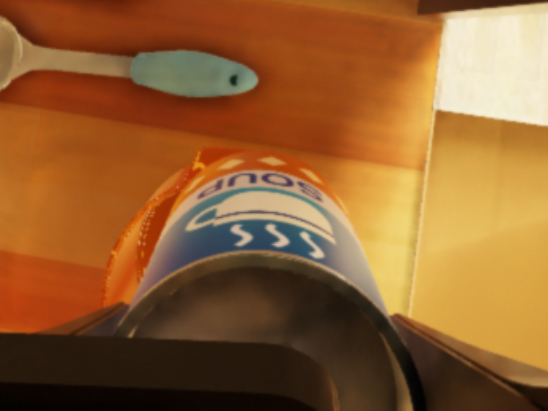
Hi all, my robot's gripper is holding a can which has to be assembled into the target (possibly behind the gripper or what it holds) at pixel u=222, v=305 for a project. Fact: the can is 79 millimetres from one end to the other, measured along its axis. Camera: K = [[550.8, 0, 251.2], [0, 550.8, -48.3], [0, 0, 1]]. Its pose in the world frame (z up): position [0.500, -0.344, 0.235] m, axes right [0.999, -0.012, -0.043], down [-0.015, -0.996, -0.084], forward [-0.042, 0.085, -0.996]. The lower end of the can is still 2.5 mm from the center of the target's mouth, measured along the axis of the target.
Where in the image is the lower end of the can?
(259, 249)
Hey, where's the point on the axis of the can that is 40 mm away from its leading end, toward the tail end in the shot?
(258, 317)
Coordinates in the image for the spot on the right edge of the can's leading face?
(355, 262)
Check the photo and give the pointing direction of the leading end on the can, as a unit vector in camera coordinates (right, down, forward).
[0.02, 0.08, 1.00]
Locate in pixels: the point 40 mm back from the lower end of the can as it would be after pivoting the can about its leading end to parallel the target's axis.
(255, 317)
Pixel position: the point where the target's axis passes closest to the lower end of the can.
(221, 309)
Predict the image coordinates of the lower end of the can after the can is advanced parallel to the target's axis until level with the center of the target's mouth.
(259, 245)
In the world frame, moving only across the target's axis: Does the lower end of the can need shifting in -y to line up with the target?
Yes
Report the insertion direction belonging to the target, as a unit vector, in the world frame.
[0.00, 0.00, -1.00]
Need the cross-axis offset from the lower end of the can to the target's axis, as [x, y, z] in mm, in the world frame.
[-13.0, -19.6, 0.0]
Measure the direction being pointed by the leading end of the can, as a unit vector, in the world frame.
[-0.02, 0.00, -1.00]
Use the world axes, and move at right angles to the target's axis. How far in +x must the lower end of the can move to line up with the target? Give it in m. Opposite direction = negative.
-0.0130
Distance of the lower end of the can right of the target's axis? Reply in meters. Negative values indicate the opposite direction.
+0.0101
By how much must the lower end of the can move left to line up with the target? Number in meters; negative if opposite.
+0.0101
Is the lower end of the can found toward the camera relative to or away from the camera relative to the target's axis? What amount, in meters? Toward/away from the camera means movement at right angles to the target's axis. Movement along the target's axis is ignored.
Toward, 0.0212 m
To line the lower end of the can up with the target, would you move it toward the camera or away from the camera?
Away
